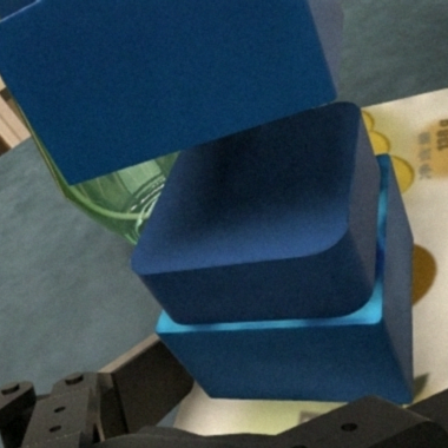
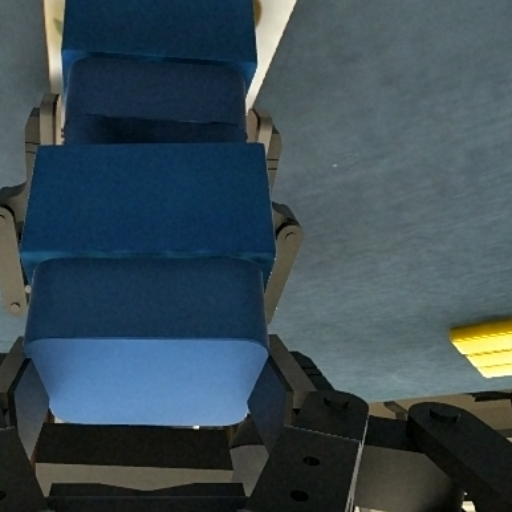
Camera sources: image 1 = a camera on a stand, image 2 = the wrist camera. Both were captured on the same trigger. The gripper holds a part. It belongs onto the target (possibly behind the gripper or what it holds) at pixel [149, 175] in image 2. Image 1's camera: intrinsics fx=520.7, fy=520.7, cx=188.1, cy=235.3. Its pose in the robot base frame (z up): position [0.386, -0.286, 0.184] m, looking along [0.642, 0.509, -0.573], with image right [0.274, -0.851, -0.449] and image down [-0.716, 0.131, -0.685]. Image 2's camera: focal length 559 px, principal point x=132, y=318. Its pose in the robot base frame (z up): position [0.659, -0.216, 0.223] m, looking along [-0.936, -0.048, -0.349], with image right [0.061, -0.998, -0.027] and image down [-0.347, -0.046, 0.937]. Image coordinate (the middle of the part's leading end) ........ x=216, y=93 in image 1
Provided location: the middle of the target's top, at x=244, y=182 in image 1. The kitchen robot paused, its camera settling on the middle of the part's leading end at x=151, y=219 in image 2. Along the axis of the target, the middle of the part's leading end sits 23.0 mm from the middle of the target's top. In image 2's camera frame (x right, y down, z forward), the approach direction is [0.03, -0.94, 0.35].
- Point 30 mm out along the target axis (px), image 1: x=195, y=88
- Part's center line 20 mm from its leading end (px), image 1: x=184, y=16
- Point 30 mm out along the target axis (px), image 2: x=148, y=251
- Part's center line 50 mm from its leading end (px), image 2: x=147, y=357
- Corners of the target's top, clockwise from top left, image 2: x=60, y=112, x=254, y=124, x=215, y=222, x=69, y=214
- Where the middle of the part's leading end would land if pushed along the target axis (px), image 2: x=152, y=159
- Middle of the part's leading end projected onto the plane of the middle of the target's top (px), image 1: x=251, y=161
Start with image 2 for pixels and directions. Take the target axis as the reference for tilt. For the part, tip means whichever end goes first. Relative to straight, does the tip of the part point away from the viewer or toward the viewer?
away
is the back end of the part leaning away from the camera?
no
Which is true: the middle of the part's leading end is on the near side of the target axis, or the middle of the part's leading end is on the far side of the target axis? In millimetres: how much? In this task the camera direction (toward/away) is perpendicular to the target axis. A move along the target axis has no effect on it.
Near side, 9.1 mm
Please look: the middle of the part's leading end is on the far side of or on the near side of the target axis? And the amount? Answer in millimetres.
Near side, 9.1 mm
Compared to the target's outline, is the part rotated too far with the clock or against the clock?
against
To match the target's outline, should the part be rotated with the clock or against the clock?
with
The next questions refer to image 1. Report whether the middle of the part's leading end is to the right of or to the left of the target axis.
Right
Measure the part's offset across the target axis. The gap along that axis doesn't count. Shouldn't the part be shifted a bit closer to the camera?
Yes
